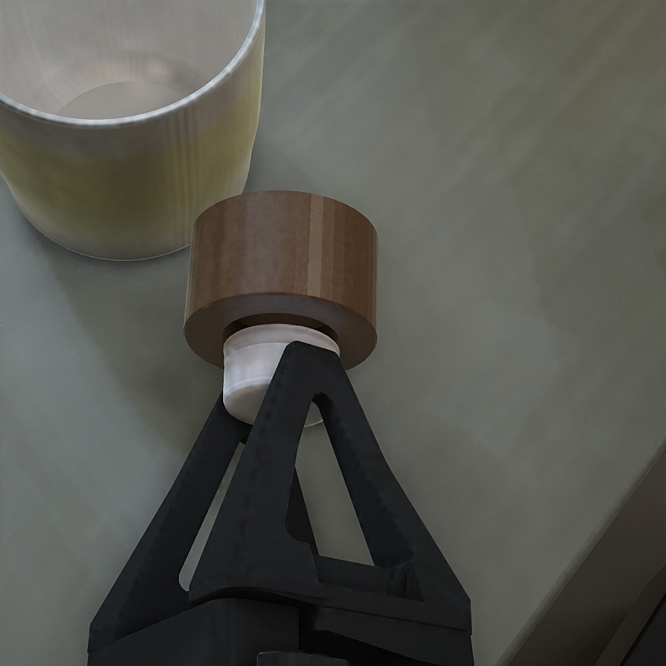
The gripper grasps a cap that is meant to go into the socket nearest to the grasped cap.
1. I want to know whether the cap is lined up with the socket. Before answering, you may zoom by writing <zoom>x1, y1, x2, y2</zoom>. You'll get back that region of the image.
<zoom>160, 270, 380, 490</zoom>
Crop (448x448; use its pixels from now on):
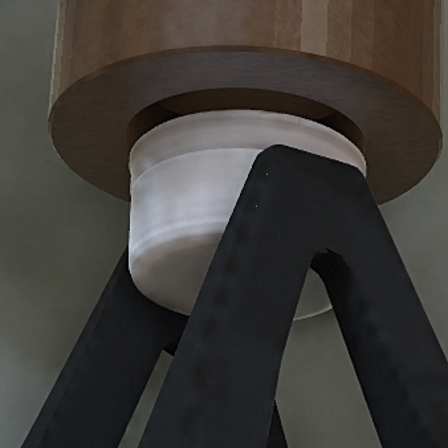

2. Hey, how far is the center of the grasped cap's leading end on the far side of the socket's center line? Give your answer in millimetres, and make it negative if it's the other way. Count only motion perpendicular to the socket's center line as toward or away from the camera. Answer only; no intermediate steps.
0

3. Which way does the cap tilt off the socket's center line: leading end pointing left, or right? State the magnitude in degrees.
0°

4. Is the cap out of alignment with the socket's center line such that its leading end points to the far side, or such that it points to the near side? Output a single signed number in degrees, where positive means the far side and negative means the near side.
0

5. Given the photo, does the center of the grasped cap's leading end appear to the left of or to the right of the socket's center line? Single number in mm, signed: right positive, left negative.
+1
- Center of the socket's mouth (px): [245, 143]
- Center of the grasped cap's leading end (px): [248, 162]
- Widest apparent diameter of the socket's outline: 241 px
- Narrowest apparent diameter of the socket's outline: 107 px
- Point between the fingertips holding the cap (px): [245, 200]
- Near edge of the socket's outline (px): [247, 87]
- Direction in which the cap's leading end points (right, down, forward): [0.03, -0.89, 0.45]
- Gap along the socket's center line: 3 mm
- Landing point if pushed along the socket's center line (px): [249, 142]
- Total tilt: 0°
